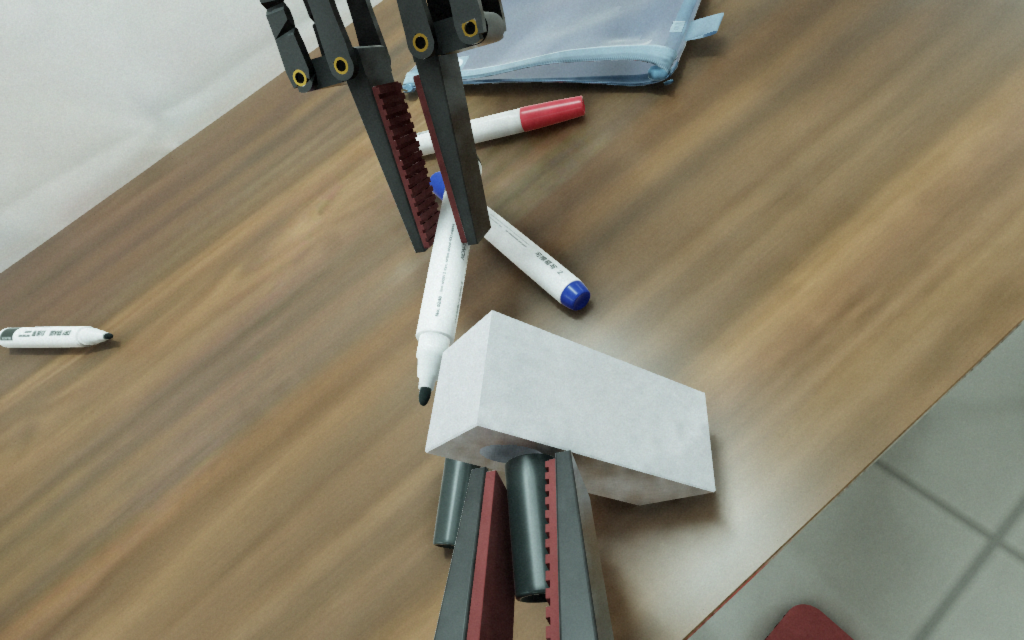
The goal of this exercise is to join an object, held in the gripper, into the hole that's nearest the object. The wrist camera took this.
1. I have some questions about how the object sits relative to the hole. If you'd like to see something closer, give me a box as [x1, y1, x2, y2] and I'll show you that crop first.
[390, 390, 640, 640]
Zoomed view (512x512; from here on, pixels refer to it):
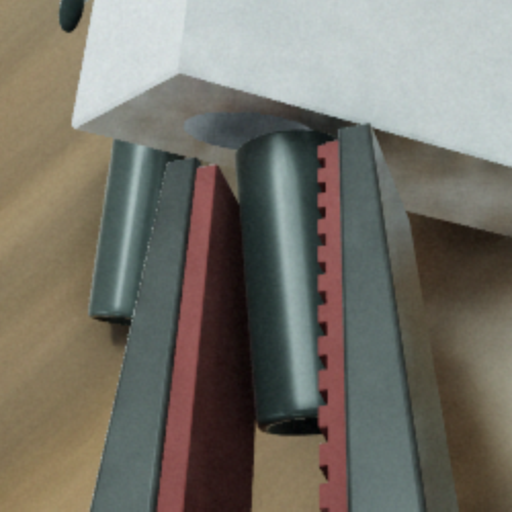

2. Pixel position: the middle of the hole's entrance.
[250, 133]

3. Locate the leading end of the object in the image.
[289, 151]

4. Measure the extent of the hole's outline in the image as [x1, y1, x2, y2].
[183, 111, 317, 152]

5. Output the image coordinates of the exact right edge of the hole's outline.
[317, 139]

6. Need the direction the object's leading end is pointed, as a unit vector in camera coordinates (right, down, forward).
[-0.06, -0.79, 0.61]

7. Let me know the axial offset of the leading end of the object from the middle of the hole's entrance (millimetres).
2.4

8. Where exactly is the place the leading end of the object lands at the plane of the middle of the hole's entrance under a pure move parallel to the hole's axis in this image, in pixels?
[290, 135]

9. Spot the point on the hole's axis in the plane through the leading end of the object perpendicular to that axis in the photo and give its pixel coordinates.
[248, 148]

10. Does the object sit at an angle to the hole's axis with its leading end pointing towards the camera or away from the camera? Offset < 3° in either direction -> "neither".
Away

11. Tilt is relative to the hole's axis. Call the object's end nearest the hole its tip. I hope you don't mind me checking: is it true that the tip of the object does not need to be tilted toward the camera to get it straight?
No

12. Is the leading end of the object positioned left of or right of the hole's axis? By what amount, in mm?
6.2 mm right

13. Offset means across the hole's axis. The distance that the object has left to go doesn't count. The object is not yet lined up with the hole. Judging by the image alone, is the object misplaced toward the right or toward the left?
Toward the right

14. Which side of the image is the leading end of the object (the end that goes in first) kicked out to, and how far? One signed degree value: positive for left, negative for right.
9°

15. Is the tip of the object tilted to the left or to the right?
The tip is tilted to the left.

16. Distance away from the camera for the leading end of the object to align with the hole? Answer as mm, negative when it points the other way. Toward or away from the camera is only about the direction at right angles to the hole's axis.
0.6
